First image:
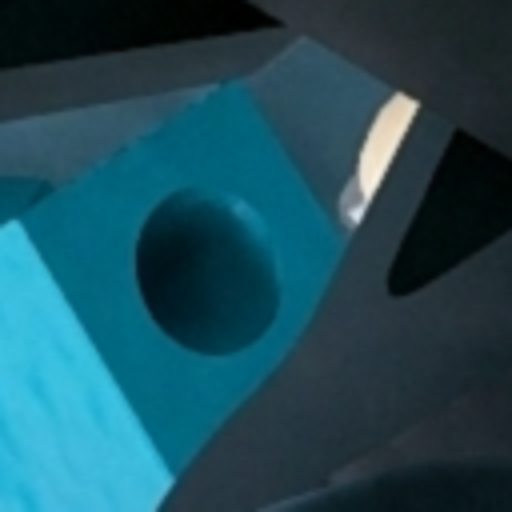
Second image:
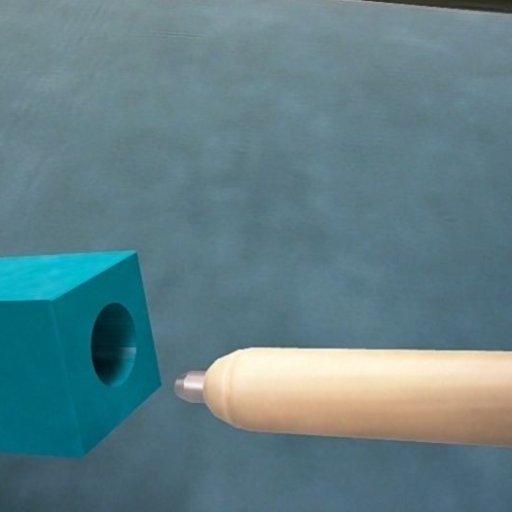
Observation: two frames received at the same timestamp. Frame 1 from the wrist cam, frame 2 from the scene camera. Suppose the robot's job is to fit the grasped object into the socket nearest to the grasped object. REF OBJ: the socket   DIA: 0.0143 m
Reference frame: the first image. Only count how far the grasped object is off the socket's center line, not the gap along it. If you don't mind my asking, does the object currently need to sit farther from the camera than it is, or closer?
closer
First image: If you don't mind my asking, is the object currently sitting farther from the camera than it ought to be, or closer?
farther
